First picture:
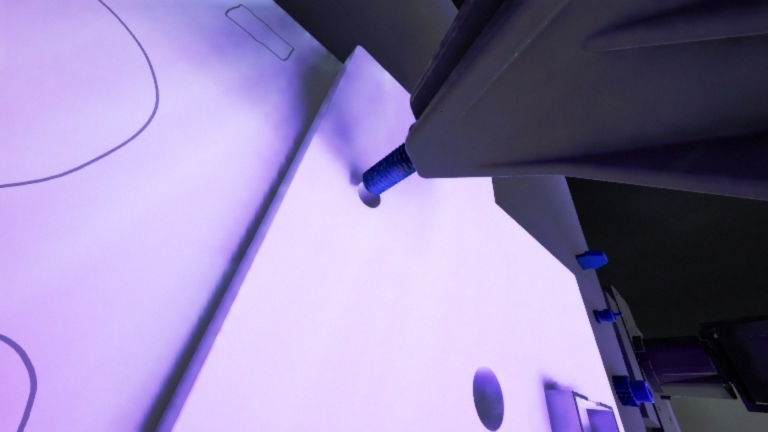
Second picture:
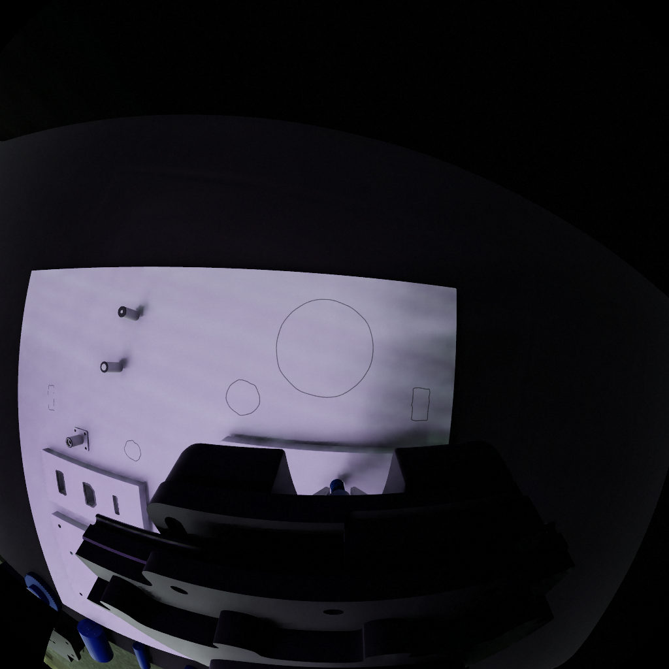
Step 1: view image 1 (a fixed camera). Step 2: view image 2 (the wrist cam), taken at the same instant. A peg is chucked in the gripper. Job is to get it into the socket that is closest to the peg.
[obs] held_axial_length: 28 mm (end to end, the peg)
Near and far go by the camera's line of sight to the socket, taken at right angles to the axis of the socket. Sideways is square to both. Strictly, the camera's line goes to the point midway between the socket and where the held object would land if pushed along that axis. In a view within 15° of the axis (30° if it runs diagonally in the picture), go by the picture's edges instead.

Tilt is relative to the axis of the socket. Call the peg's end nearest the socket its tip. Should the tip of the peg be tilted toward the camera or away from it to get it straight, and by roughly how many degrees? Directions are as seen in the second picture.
Away from the camera, 2°
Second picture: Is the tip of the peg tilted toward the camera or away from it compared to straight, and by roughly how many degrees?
Toward the camera, 2°
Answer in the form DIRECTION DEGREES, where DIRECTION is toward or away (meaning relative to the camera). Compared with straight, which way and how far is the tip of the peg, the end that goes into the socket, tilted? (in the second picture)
toward 2
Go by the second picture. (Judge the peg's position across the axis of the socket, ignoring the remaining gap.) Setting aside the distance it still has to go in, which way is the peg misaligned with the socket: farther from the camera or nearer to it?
Nearer
